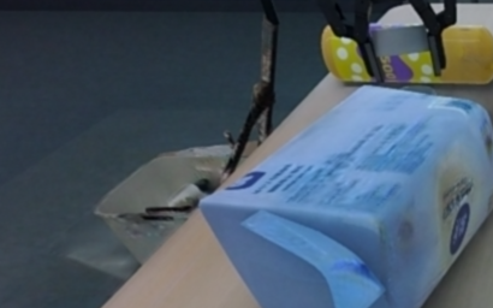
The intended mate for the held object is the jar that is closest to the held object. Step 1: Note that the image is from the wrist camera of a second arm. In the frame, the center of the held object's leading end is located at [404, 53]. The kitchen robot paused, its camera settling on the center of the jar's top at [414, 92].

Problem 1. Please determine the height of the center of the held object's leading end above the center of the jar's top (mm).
35.8
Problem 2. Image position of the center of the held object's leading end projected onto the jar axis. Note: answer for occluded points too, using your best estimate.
[406, 55]
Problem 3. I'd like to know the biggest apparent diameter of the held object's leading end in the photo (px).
54
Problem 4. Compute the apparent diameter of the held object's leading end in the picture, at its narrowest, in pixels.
2
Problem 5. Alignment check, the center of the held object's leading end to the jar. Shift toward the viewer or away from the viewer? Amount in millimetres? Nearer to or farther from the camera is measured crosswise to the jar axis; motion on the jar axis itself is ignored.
Can't tell exactly from this view: somewhere between 10.0 mm toward and 5.0 mm away. I'd look again from closer, or from another side.
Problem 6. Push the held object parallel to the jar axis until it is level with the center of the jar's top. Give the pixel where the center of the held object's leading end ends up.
[412, 91]
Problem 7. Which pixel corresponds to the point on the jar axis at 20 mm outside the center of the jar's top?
[409, 72]
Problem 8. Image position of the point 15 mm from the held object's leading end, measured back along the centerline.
[400, 36]
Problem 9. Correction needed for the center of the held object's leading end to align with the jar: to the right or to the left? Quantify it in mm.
1.6 mm right
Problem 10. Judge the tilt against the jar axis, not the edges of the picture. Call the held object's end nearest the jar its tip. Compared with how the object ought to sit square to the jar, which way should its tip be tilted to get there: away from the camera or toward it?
Away from the camera
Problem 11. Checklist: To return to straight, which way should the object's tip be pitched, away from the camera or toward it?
The tip should be pitched 14° away from the camera.
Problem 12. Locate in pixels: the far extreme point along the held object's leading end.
[404, 53]
